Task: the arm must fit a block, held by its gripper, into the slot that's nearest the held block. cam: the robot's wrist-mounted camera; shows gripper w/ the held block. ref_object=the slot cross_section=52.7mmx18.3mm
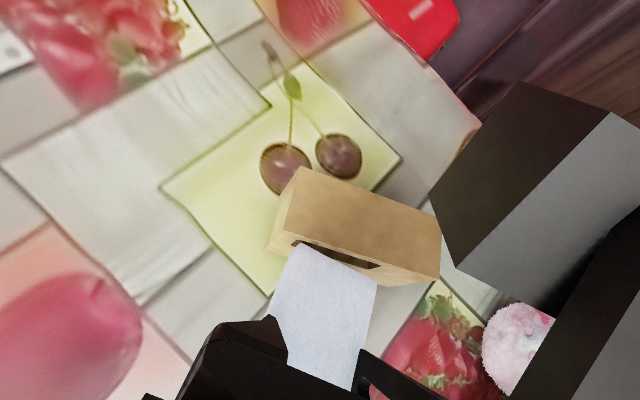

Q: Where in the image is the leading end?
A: (334, 265)
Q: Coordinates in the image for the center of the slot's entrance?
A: (335, 255)
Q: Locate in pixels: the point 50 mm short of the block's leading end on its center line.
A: (306, 356)
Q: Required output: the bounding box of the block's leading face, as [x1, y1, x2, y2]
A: [290, 240, 379, 287]
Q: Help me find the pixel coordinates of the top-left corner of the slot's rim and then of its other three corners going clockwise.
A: (289, 245), (297, 238), (382, 265), (367, 269)
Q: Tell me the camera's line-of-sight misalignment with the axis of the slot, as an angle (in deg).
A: 76°
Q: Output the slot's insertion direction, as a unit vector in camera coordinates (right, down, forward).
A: [0.21, -0.89, 0.40]
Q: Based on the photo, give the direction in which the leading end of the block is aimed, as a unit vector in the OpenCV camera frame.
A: [0.30, -0.75, 0.58]
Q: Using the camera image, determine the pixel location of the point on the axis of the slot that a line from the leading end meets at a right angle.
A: (333, 265)
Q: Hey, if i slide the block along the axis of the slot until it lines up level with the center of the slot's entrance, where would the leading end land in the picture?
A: (336, 255)
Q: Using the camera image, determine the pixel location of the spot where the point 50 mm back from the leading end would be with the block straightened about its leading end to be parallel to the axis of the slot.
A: (315, 361)
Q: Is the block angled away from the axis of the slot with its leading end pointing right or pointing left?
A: right
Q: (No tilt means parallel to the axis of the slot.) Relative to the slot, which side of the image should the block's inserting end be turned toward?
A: Left
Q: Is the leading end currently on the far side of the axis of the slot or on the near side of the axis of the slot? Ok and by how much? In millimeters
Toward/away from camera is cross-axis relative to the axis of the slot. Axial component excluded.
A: Hard to tell from this view: somewhere between 8.0 mm to the near side and 2.0 mm to the far side. A closer look or another angle would help.
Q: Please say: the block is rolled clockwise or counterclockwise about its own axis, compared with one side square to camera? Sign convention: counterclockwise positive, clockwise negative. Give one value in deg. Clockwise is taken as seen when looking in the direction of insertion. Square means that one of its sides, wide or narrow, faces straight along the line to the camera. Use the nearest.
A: -20
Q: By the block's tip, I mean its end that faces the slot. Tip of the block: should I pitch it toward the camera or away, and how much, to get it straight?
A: Toward, 13°
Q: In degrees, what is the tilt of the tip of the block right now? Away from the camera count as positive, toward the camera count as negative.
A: +13°
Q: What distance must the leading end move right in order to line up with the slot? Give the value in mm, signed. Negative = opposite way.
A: -0.6
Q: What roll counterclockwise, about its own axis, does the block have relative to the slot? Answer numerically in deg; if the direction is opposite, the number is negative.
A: -2
